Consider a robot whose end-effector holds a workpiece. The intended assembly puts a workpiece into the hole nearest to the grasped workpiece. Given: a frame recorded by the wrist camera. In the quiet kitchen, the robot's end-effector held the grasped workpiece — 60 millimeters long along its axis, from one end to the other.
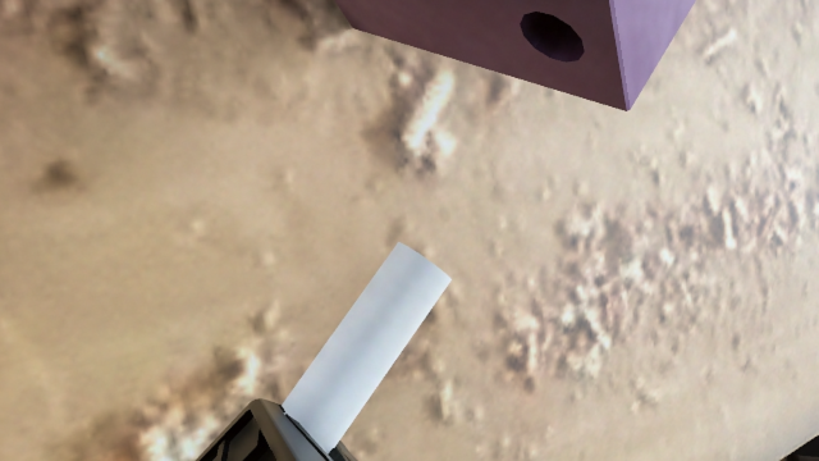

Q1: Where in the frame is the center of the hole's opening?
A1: [551, 37]
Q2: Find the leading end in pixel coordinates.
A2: [424, 261]
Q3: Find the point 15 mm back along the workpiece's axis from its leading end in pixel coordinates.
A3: [351, 365]
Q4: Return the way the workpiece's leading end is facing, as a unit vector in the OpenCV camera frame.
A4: [0.58, -0.81, 0.12]
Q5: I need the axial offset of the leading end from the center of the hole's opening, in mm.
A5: 33.9
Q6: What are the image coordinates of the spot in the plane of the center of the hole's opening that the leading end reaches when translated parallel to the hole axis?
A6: [564, 43]
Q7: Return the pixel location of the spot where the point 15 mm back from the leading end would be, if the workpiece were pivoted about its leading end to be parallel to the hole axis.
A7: [355, 369]
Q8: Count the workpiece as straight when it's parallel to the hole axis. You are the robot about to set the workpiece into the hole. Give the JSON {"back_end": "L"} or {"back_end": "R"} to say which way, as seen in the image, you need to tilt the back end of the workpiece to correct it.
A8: {"back_end": "R"}
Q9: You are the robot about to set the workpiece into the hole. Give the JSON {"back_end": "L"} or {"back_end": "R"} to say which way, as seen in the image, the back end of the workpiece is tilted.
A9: {"back_end": "L"}
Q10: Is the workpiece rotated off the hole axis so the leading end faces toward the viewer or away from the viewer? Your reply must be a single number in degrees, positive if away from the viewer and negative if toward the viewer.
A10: -3
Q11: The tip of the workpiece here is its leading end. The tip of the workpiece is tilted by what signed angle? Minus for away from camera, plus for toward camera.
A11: +3°
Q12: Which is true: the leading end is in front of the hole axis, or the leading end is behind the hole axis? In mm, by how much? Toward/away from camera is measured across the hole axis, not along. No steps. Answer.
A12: 0.5 mm in front
